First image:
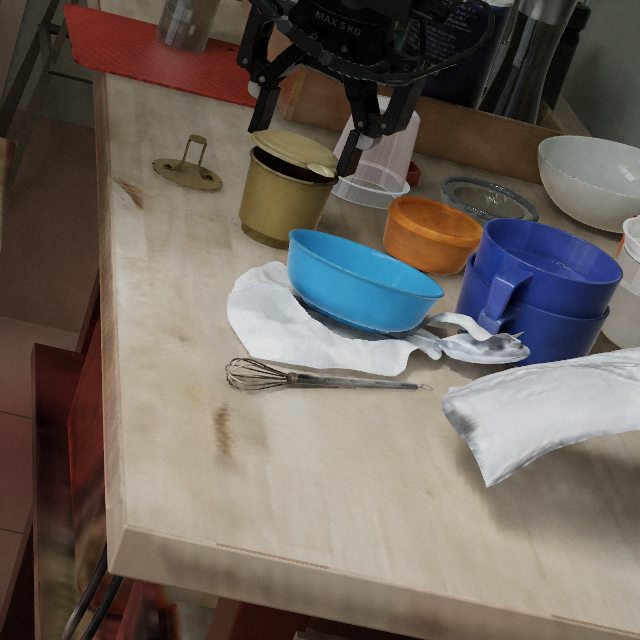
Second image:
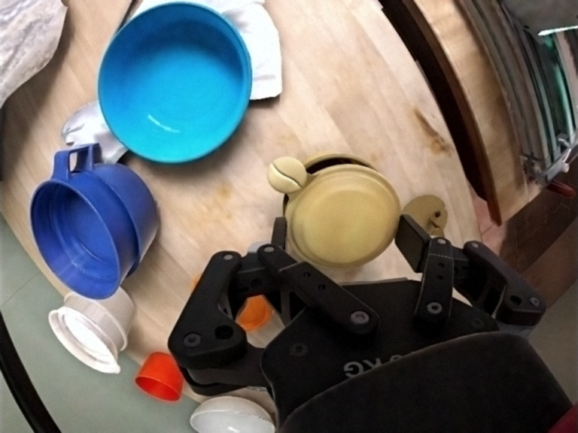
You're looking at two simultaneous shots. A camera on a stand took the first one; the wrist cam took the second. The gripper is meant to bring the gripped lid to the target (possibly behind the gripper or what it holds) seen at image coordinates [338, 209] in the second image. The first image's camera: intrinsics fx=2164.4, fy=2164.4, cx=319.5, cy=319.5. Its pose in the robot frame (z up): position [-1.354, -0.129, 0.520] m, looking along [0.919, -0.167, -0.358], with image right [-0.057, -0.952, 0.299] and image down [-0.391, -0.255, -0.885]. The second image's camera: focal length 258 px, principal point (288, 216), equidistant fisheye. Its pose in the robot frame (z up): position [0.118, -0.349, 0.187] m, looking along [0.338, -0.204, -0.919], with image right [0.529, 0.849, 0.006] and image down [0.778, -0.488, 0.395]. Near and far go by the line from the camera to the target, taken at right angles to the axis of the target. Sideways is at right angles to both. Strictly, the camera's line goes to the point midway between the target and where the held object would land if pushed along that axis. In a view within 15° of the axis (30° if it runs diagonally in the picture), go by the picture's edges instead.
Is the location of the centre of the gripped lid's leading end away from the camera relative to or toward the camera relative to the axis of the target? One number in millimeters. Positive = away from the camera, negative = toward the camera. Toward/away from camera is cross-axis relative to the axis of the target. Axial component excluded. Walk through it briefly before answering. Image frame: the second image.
The second image: leading end at (344, 221), target at (338, 209)
The first image: leading end at (297, 154), target at (294, 163)
Let g be the gap along the axis, d the offset away from the second image's camera, and s the offset to the right in the second image
s ≈ -0.2 mm
In the second image it looks 8.3 mm out along the axis: 0.41 g + 0.91 d = 8.3
In the first image it looks 7.4 mm out along the axis: 0.96 g + 0.3 d - 0.02 s = 7.4
Solving: g = 5.6 mm, d = 6.6 mm
Final answer: +6.6
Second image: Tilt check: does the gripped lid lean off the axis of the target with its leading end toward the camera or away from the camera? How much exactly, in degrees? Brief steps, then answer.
If it were straight, the gripped lid would be seen about 27° from end-on
It's seen about 32° from end-on
Its tail end leans 32 - 27 = 5° away from the camera, so its leading end points toward the camera
Final answer: 5 degrees toward
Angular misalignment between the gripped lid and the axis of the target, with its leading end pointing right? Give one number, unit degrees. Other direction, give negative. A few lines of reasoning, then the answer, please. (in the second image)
Leading end at (344, 221)
10 mm back along its center line: (347, 230)
If it were straight, that would be at (347, 228)
The difference has a component of 1.0 px left
At about 1.69 px/mm, that's 1.0 / 1.69 = 0.6 mm
Its tail end leans asin(0.6 / 10) = 3° that way, so its leading end points right
Final answer: +3
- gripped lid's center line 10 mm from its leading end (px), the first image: (302, 142)
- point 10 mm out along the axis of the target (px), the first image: (298, 151)
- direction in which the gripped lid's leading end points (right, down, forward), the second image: [0.01, -0.48, 0.88]
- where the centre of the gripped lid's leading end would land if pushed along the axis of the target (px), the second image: (342, 218)
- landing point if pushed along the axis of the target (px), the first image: (295, 161)
